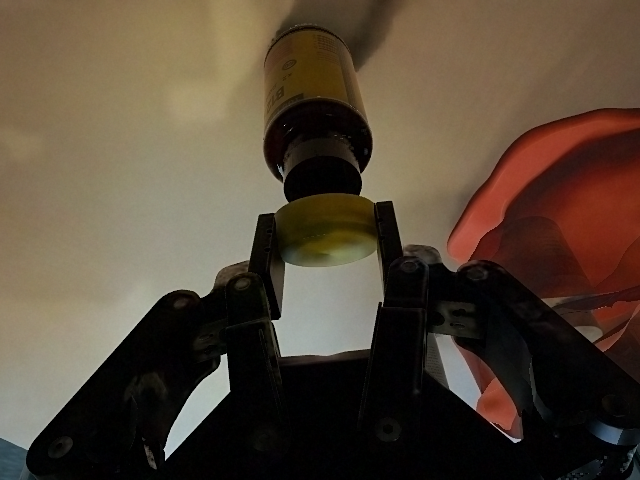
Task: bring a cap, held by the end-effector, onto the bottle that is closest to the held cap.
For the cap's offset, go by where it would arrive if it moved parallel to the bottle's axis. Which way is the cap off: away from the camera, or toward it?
toward

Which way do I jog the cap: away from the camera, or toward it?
away

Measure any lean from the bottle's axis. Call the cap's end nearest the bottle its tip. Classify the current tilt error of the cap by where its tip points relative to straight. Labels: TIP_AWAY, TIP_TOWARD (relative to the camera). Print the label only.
TIP_TOWARD
